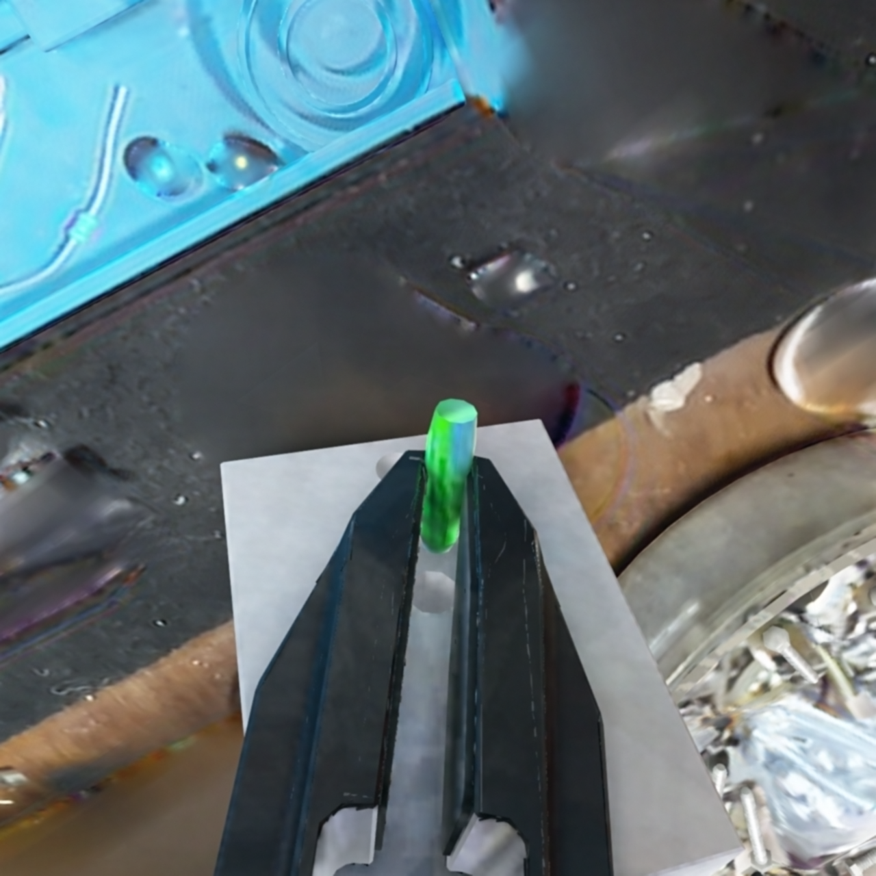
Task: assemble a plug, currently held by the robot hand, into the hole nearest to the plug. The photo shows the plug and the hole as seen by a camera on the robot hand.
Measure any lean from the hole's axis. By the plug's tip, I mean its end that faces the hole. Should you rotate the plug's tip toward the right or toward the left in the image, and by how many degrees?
Toward the right, 2°
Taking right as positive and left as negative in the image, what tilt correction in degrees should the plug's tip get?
2°
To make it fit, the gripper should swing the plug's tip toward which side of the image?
Right
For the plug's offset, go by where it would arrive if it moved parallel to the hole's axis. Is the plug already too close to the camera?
Yes
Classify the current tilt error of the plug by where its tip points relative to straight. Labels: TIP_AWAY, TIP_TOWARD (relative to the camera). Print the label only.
TIP_TOWARD
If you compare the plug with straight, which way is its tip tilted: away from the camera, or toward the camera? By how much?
Toward the camera, 10 degrees
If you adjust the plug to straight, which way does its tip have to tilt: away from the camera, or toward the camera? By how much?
Away from the camera, 10 degrees
